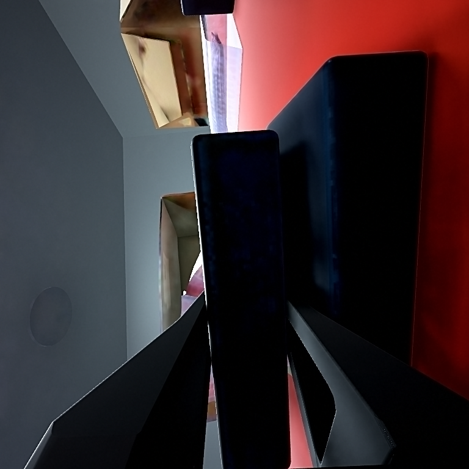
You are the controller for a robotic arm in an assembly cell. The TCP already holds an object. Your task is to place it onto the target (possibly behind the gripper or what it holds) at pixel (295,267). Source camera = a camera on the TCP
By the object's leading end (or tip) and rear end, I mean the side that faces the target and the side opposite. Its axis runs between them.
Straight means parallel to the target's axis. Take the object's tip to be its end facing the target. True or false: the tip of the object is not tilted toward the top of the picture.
True
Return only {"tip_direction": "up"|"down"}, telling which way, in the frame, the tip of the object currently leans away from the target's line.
{"tip_direction": "down"}
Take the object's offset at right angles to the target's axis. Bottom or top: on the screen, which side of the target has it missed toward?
bottom
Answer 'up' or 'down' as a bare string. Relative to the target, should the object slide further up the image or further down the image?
up
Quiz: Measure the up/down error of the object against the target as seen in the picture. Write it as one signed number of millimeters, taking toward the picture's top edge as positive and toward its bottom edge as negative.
-9 mm
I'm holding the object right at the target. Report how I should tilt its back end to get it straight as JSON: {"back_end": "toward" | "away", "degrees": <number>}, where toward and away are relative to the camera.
{"back_end": "toward", "degrees": 4}
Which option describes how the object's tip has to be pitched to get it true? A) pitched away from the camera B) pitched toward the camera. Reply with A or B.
A
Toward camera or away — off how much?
18 mm away from the camera.
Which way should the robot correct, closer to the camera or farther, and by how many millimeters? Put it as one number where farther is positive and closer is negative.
-18 mm
